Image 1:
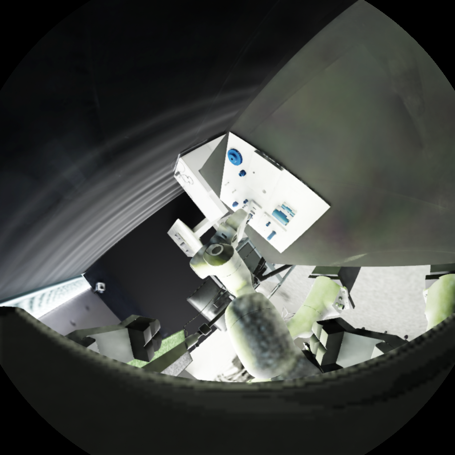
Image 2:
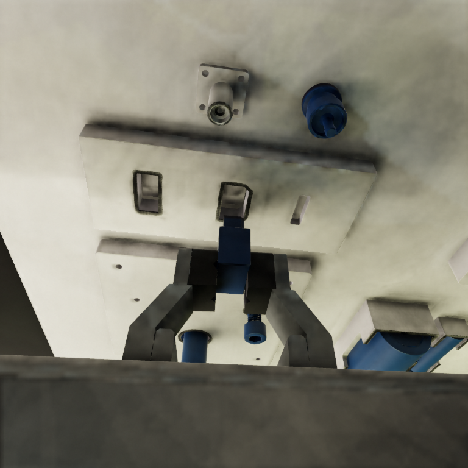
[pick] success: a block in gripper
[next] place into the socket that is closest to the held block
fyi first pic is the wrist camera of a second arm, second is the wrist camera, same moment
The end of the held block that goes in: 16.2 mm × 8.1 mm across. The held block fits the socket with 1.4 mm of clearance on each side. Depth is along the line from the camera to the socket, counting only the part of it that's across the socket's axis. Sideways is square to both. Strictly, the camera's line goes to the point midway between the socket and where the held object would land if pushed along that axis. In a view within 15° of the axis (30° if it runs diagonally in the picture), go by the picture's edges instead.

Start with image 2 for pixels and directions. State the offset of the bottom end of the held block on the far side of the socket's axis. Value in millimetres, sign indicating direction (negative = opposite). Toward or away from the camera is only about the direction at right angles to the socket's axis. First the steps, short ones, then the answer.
Image 2: leading end at x=232, y=228, socket at x=234, y=204
Image 1: leading end at x=251, y=214, socket at x=252, y=212
Let g be the gap along the axis, d the offset away from image 2's camera, and s the offset to the right in image 2
s ≈ -0.5 mm
In image 2 it looks 10.1 mm out along the axis: 0.66 g + 0.75 d = 10.1
In image 1 it looks 10.2 mm out along the axis: 0.85 g - 0.19 d - 0.5 s = 10.2
Solving: g = 12.3 mm, d = 2.6 mm
Answer: 2.6
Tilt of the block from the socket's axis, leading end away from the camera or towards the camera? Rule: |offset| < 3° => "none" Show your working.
If it were straight, the block would be seen about 45° from end-on
It's seen about 51° from end-on
Its rear end leans 51 - 45 = 6° away from the camera, so its leading end points towards the camera
Answer: Towards
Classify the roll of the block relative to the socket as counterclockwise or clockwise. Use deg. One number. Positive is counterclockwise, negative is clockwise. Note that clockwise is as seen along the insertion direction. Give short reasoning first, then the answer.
Across its leading end, its midline runs from x=222, y=228 to x=242, y=229
Matched to the socket, that would run from x=222, y=227 to x=242, y=229
So it's rolled about 2° counterclockwise
Answer: 2
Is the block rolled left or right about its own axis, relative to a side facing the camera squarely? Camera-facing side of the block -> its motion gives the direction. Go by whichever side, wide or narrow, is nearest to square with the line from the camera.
Right
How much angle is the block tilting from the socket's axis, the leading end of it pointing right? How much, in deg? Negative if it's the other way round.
0
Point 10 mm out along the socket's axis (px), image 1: x=251, y=213
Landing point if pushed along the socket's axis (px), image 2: x=232, y=208
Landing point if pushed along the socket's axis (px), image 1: x=253, y=212
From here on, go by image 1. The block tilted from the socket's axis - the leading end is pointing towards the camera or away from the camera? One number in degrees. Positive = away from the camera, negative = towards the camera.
2
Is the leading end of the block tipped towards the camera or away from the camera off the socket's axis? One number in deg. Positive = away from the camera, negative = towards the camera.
2
